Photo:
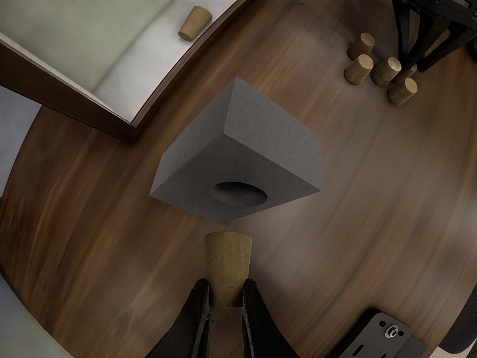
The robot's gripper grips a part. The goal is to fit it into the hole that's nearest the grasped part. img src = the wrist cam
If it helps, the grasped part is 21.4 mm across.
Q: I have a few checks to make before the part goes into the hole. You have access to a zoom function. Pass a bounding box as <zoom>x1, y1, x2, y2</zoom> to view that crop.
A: <zoom>140, 160, 330, 350</zoom>
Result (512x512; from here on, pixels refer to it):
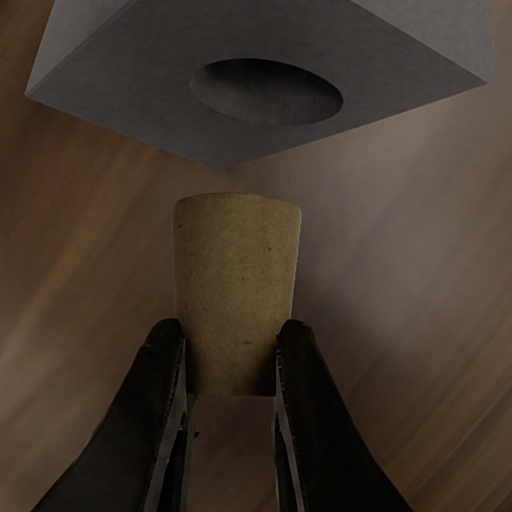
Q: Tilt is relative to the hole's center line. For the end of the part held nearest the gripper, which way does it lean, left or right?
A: right
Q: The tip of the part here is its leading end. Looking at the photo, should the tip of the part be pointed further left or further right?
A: It should be pointed further right.
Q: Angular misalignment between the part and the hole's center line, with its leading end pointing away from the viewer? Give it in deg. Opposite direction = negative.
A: 2
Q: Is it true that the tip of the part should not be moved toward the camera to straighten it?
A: No
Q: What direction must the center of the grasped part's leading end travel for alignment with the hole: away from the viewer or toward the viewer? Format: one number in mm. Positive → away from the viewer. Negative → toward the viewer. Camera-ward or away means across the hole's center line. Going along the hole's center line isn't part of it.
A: -4
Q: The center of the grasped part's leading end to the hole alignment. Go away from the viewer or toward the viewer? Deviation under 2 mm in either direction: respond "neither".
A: toward
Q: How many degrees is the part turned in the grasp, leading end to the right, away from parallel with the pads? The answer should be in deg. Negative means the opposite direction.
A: 1
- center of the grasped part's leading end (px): (236, 210)
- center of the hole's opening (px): (265, 95)
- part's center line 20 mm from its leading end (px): (232, 330)
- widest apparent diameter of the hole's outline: 154 px
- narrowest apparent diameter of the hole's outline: 64 px
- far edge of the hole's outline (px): (260, 123)
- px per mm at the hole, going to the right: 5.9
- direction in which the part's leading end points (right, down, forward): [0.02, -0.87, 0.50]
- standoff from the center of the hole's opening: 19 mm
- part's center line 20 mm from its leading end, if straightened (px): (218, 329)
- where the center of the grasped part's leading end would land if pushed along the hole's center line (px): (252, 104)
